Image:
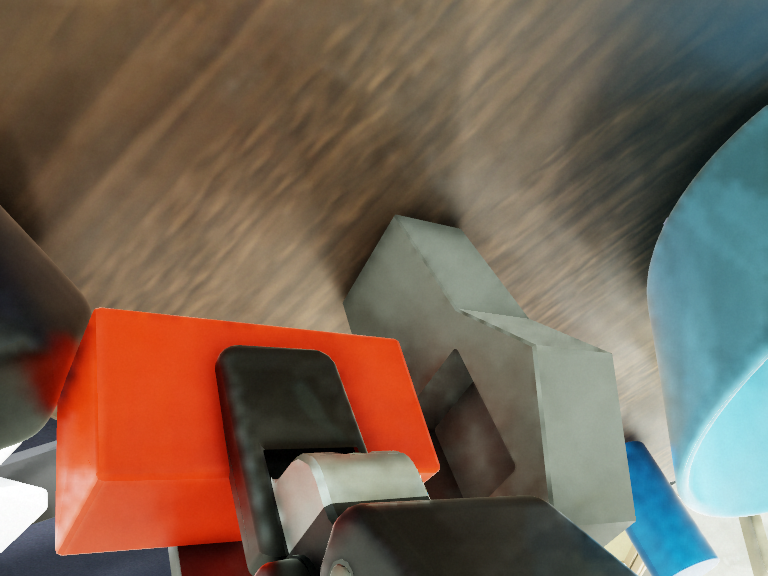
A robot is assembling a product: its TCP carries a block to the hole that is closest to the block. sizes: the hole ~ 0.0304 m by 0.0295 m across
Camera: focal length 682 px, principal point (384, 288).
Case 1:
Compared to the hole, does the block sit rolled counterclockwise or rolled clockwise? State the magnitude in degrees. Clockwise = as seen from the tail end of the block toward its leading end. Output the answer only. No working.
7° clockwise
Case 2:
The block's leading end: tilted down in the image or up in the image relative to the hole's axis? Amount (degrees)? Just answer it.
0°
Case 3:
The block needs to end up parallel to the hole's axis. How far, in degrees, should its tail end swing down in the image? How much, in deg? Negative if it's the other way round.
0
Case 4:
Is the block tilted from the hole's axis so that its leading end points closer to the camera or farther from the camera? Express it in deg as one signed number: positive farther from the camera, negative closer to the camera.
1
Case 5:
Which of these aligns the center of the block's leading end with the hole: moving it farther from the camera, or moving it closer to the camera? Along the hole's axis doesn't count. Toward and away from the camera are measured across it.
Closer
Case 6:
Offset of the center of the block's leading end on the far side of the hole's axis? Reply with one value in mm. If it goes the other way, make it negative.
2.9
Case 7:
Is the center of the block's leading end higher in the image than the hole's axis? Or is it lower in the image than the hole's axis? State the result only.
Higher
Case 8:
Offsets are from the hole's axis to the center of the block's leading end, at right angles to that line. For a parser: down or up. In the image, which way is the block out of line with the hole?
up
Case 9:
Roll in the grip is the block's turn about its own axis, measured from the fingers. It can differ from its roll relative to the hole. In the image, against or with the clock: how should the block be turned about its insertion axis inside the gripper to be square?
against the clock
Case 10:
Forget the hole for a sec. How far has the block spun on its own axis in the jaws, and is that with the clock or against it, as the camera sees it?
7 degrees with the clock
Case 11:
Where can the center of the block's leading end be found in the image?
(383, 435)
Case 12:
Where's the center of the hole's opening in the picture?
(447, 445)
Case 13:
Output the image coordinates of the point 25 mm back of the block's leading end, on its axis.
(272, 433)
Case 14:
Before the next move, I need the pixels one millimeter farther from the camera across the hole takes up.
2.9
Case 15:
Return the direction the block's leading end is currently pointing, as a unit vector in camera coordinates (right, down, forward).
[0.83, 0.13, 0.55]
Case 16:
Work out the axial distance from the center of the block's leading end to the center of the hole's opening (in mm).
14.4
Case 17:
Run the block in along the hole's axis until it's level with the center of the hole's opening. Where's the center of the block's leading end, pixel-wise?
(439, 436)
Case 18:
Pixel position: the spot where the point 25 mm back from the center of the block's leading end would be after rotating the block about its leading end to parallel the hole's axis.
(271, 433)
